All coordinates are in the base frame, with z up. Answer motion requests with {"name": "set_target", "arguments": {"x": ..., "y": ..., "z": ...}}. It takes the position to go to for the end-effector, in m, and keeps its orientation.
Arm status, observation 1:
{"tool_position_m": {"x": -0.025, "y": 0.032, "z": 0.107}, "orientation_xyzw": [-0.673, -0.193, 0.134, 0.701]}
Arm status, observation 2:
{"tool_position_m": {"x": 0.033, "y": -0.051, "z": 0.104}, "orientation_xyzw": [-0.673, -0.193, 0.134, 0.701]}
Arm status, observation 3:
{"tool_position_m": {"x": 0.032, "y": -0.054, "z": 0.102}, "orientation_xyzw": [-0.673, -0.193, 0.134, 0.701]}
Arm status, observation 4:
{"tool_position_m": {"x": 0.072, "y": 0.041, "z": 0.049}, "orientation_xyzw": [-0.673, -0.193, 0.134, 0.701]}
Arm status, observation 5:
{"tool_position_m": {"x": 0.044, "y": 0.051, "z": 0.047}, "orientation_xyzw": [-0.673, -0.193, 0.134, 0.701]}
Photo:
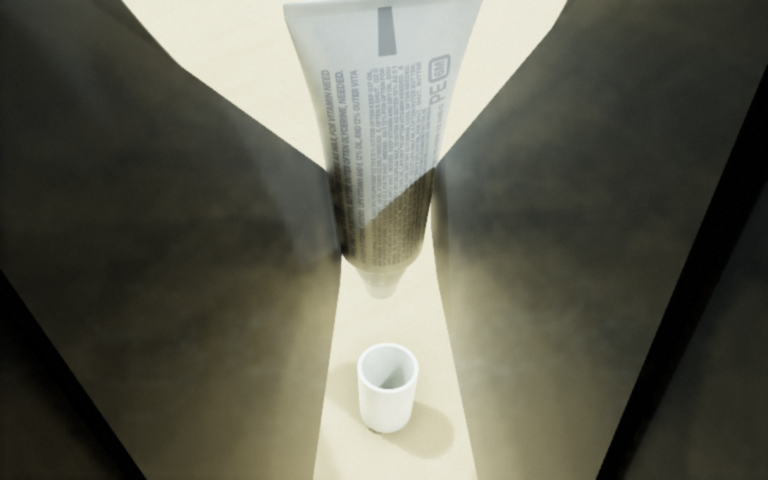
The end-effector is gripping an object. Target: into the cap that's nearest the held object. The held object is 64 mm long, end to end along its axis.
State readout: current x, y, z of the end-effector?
{"x": 0.044, "y": 0.051, "z": 0.047}
